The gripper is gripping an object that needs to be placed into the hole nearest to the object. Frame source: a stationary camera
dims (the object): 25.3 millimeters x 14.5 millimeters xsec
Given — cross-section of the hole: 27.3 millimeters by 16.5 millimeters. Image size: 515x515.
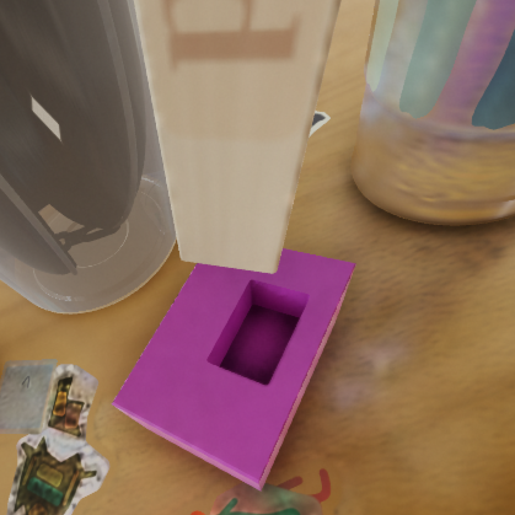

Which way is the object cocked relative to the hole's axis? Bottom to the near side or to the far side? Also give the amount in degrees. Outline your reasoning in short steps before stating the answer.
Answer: Bottom at (244, 206)
20 mm back along its center line: (255, 46)
If it were straight, that would be at (232, 48)
The difference has a component of 3.3 px to the near side
At about 4.78 px/mm, that's 3.3 / 4.78 = 0.7 mm
Its rear end leans asin(0.7 / 20) = 2° that way, so its bottom points to the far side
Answer: Far side, 2 degrees
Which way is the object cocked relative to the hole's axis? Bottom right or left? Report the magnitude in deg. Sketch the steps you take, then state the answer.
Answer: Bottom at (244, 206)
20 mm back along its center line: (255, 46)
If it were straight, that would be at (232, 48)
The difference has a component of 24.3 px right
At about 10.14 px/mm, that's 24.3 / 10.14 = 2.4 mm
Its rear end leans asin(2.4 / 20) = 7° that way, so its bottom points left
Answer: Left, 7 degrees
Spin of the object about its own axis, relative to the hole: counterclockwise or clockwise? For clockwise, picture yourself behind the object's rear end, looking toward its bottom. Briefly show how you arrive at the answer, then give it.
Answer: Across its bottom, its midline runs from (200, 202) to (290, 211)
Matched to the hole, that would run from (204, 195) to (287, 218)
So it's rolled about 13° counterclockwise
Answer: Counterclockwise
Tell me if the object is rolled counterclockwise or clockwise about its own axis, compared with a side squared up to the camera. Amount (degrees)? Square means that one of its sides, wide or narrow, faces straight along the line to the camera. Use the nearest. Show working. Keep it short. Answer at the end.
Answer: Across its bottom, its midline runs from (200, 202) to (290, 211)
Square to the camera, that would run from (199, 207) to (291, 205)
So it's rolled about 9° clockwise
Answer: Clockwise, 9 degrees
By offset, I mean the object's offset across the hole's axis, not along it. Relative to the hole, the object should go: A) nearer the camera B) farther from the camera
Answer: A
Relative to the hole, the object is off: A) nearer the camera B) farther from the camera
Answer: B
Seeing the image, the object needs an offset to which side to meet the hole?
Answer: The right
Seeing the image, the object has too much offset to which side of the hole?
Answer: The left
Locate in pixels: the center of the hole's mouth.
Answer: (258, 328)
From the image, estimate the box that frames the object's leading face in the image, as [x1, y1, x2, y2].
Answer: [179, 151, 302, 276]
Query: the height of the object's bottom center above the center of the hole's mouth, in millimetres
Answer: 35.3 mm
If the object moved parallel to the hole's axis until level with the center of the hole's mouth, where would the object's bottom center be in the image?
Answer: (253, 321)
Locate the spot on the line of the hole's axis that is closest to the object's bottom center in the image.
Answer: (252, 215)
